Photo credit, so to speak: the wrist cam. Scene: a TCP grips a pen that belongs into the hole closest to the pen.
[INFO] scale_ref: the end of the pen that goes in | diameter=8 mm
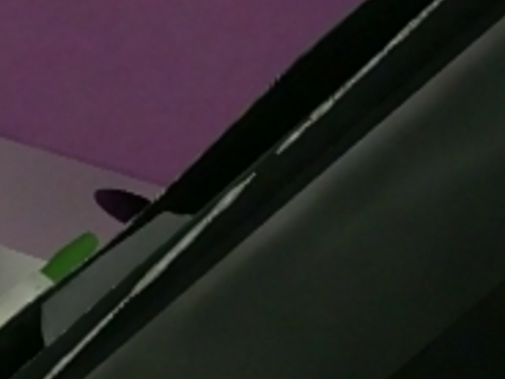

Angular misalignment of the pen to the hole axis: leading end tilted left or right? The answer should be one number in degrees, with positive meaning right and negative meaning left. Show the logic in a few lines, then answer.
Leading end at (94, 234)
10 mm back along its center line: (30, 305)
If it were straight, that would be at (54, 322)
The difference has a component of 29.2 px left
At about 10.23 px/mm, that's 29.2 / 10.23 = 2.9 mm
Its rear end leans asin(2.9 / 10) = 17° that way, so its leading end points right
Answer: 17

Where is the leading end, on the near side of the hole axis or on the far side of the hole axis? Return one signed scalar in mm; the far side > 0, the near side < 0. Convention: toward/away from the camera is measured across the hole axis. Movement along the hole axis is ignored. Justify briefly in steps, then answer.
Leading end at (94, 234), hole at (140, 214)
Gap along the axis ≈ 5.8 mm
Pushed straight in, it lands at (117, 185)
Its miss has a component of 16.5 px to the near side
Scale that way ≈ 3.25 px/mm
Offset = 16.5 / 3.25 = 5.1 mm
Answer: -5.1
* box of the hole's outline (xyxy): [93, 188, 188, 239]
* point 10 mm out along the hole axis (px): (102, 297)
